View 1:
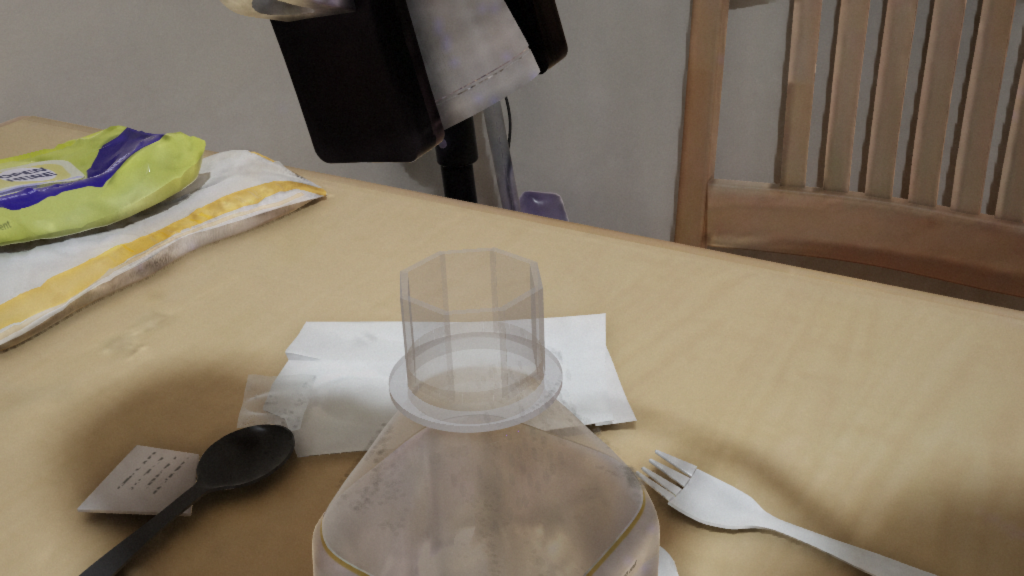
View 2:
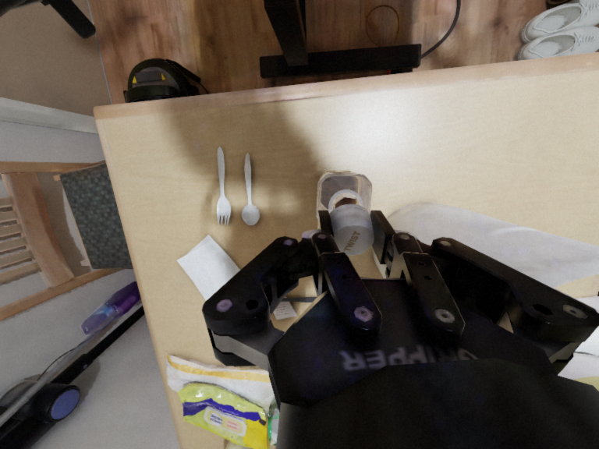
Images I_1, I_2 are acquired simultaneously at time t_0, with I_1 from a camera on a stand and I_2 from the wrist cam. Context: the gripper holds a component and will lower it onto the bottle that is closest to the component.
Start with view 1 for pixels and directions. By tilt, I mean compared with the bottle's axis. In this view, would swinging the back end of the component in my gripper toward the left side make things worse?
Yes
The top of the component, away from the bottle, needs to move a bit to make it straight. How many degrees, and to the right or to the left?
23.4° to the right
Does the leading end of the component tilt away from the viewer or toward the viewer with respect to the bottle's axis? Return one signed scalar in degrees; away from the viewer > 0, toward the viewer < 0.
-12.7
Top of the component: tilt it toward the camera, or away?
Toward
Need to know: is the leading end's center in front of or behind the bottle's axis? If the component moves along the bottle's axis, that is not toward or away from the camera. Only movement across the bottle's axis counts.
Behind
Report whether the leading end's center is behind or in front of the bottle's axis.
Behind
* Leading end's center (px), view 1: [454, 113]
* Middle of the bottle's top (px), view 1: [470, 279]
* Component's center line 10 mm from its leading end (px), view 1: [427, 58]
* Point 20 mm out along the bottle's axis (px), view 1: [463, 174]
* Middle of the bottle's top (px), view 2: [347, 210]
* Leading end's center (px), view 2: [348, 221]
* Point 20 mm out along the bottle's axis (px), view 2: [349, 215]
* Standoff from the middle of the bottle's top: 30.0 mm
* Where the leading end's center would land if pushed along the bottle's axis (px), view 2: [345, 213]
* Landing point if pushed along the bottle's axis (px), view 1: [464, 272]
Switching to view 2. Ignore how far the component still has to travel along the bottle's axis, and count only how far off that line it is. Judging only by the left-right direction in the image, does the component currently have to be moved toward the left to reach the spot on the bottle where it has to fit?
No
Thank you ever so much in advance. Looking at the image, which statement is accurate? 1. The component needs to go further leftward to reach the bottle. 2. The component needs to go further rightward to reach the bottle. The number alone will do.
2
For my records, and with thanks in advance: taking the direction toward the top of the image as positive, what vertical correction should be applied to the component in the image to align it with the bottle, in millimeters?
+2.4 mm
